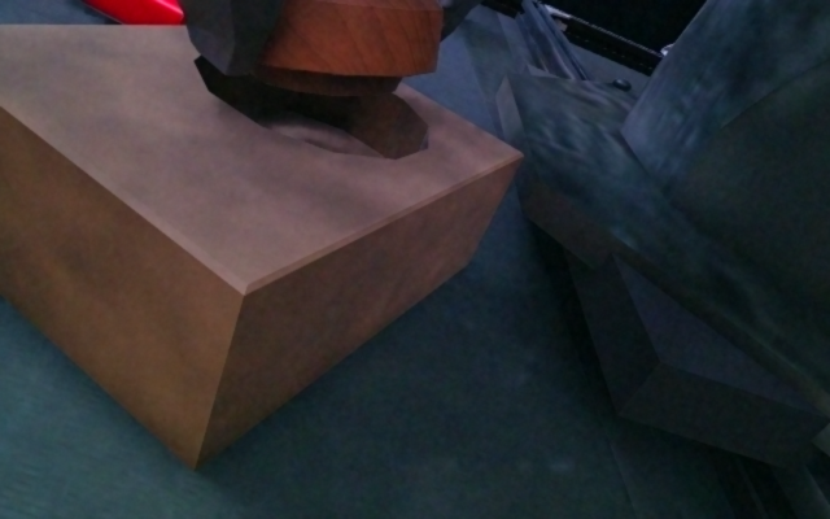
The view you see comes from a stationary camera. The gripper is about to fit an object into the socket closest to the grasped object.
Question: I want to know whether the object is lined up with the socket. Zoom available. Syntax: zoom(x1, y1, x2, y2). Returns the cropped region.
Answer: zoom(90, 0, 540, 450)
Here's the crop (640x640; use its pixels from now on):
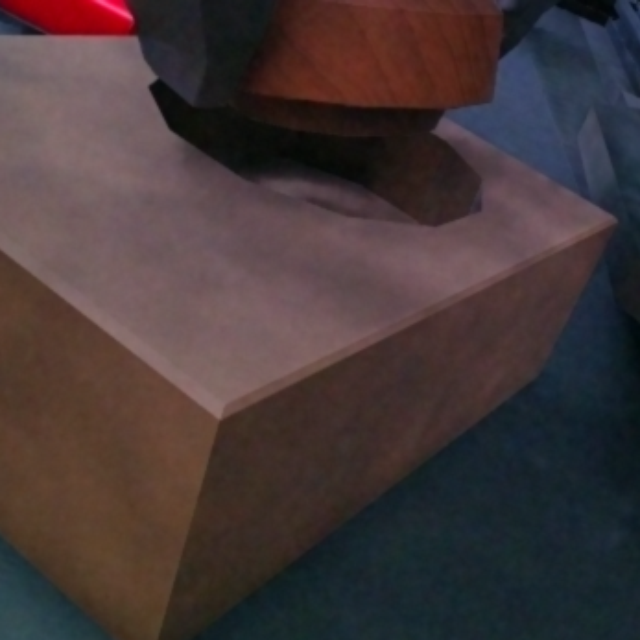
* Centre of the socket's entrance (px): (328, 136)
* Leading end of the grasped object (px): (336, 114)
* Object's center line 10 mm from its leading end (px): (339, 39)
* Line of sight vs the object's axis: 80 degrees
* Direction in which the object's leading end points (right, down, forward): [-0.12, 0.89, 0.44]
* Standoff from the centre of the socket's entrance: 4 mm
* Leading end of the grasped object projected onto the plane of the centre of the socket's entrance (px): (328, 139)
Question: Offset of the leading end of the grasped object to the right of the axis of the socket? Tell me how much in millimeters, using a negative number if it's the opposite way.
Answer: 0
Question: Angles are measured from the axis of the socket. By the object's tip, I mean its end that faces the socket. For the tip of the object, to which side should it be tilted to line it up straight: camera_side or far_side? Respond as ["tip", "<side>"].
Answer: ["tip", "far_side"]
